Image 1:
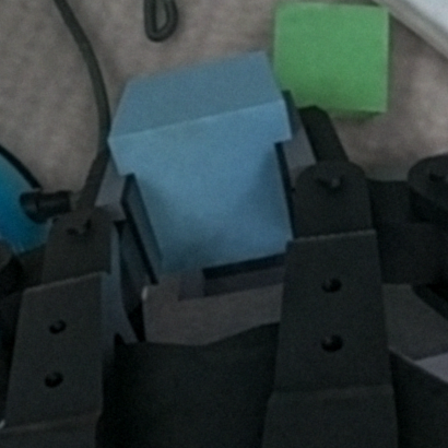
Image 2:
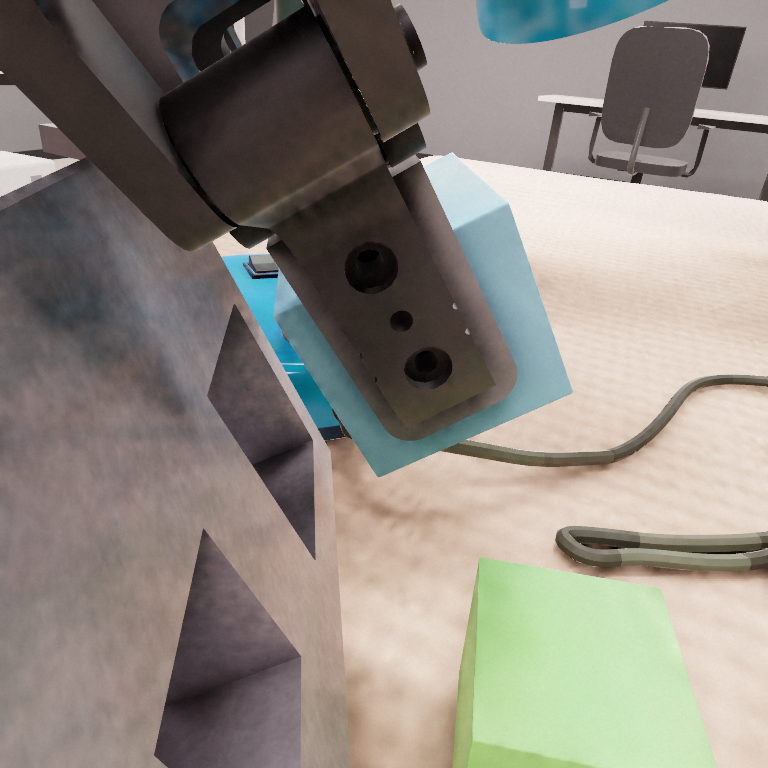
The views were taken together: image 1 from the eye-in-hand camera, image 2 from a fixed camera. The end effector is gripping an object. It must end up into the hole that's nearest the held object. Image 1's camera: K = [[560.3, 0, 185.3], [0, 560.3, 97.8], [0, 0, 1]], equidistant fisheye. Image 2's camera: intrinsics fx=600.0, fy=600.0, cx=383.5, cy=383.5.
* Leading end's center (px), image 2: (326, 352)
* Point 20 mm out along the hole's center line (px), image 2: (371, 382)
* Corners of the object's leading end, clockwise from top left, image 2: (281, 238), (362, 374), (377, 479), (271, 317)
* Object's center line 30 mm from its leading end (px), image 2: (481, 277)
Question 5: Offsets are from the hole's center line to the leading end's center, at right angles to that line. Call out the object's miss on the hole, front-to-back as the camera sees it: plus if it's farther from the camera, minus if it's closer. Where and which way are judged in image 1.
-7.6 mm
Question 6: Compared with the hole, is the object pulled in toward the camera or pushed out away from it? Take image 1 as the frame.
Pulled in
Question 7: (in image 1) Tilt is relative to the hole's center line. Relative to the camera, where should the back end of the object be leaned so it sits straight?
Away from the camera
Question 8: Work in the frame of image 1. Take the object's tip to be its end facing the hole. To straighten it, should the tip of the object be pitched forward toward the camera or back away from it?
The tip should be pitched forward toward the camera.
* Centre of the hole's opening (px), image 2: (272, 423)
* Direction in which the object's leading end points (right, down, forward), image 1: [0.23, 0.90, 0.36]
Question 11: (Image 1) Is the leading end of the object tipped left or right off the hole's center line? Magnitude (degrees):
Left, 1°
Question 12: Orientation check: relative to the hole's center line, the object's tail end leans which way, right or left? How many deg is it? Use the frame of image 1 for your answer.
Right, 1°
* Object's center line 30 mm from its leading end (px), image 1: (202, 111)
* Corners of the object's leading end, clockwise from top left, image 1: (163, 196), (289, 171), (311, 247), (156, 276)
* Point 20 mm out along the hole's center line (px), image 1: (233, 185)
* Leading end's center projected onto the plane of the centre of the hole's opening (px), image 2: (252, 383)
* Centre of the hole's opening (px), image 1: (249, 248)
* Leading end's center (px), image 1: (229, 220)
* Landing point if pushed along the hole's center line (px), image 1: (241, 266)
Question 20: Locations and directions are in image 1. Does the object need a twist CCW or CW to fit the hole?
It needs a 2° twist CW.
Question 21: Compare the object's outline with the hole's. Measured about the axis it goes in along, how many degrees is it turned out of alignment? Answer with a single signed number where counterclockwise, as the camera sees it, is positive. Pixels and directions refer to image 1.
+2 degrees
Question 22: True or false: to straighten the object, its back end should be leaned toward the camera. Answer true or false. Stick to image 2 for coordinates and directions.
false
